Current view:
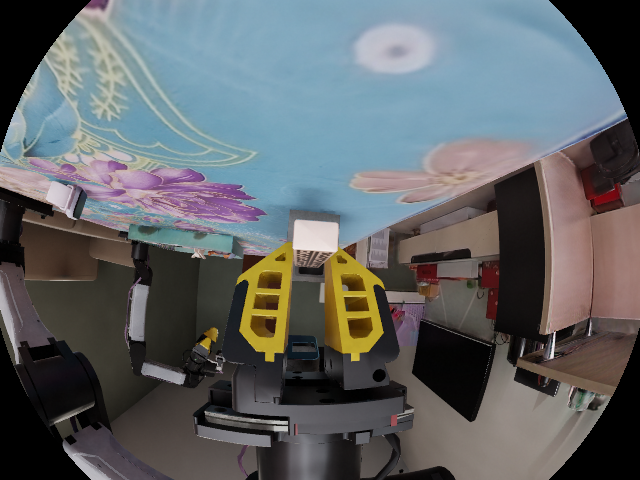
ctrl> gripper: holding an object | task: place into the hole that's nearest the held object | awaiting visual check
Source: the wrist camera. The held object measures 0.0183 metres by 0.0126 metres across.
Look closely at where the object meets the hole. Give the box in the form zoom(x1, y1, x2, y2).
zoom(270, 200, 370, 300)
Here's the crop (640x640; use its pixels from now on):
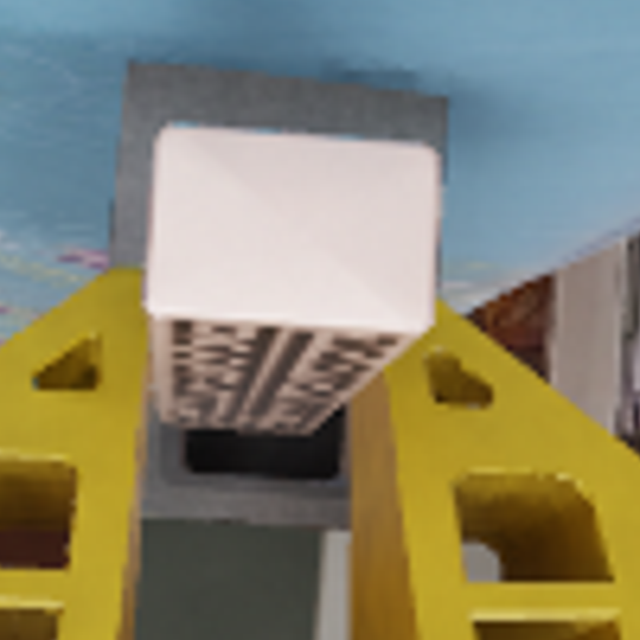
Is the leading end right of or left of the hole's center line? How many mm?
Left, 4.3 mm
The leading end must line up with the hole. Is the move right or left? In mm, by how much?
Right, 4.3 mm
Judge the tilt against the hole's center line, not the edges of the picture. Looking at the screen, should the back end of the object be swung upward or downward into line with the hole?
downward
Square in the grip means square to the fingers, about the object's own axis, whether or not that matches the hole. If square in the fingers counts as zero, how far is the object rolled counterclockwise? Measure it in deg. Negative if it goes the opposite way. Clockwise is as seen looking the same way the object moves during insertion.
-2
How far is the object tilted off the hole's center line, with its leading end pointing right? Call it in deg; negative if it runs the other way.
-2
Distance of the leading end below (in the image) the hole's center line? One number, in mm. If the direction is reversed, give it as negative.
-4.0
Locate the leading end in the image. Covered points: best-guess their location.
(237, 376)
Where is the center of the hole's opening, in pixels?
(273, 412)
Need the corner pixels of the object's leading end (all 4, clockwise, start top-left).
(165, 318), (316, 328), (310, 434), (157, 424)
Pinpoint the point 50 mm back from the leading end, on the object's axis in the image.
(262, 305)
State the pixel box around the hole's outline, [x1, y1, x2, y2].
[177, 338, 368, 486]
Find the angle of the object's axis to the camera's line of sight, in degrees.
7 deg
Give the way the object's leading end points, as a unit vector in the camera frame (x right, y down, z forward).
[-0.10, 0.20, 0.98]
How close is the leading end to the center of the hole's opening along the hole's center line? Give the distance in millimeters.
Unclear from nearly end-on: about 0 to 15 mm. A look from the side would help.
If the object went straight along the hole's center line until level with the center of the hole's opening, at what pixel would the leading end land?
(237, 378)
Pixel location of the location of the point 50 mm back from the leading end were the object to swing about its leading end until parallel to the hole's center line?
(243, 343)
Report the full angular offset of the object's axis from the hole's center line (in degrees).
4 deg
